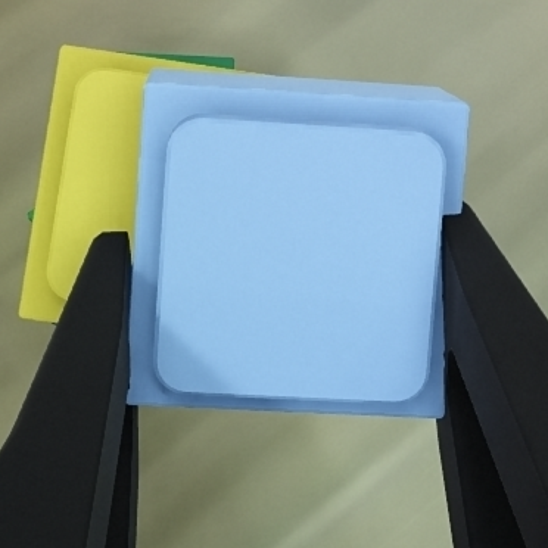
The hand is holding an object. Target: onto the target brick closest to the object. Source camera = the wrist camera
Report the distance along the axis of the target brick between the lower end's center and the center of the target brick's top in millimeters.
Hard to tell from nearly end-on: roughly 0 to 14 mm. A side view would help.
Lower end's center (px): (286, 220)
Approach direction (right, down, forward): [-0.14, 0.12, 0.98]
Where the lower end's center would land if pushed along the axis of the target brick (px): (282, 222)
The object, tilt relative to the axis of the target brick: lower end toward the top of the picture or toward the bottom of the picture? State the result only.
Up
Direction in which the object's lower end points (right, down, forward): [-0.10, -0.10, 0.99]
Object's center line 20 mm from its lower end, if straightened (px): (307, 210)
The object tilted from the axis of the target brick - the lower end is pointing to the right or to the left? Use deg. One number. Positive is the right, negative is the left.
+2.4
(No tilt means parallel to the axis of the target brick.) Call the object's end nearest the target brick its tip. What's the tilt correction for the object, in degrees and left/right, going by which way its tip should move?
2.4° left
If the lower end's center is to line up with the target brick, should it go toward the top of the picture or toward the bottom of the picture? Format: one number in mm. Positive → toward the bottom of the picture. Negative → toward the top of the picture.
-3.1
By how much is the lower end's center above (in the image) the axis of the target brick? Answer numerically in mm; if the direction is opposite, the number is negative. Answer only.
-3.1
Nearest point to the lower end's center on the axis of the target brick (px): (179, 191)
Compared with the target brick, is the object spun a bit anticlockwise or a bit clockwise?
anticlockwise
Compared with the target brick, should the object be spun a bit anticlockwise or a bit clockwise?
clockwise
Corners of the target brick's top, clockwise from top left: (77, 61), (310, 95), (279, 328), (41, 298)
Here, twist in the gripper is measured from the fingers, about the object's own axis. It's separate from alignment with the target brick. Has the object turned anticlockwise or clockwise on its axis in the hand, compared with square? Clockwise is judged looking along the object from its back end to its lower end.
Clockwise
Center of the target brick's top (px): (178, 195)
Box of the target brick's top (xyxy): [41, 61, 310, 328]
